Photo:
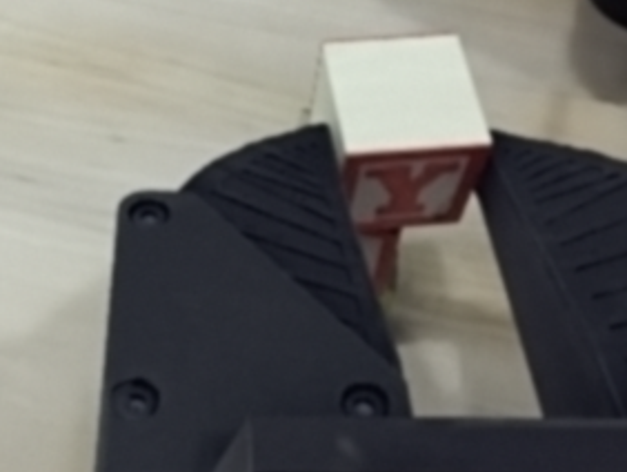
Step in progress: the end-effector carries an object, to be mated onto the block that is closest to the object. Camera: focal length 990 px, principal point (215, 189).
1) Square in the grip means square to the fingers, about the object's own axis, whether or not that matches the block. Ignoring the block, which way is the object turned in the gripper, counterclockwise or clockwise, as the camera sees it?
It's turned counterclockwise in the gripper.

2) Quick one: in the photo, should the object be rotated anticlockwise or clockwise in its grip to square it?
It should be rotated clockwise in its grip.

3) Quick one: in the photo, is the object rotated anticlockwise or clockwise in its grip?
It's rotated anticlockwise in its grip.

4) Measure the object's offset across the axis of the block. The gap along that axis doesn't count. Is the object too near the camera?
Yes

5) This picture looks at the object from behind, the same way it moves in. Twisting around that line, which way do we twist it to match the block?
Clockwise.

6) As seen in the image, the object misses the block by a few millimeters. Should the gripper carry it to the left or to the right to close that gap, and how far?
To the left, 7.3 mm
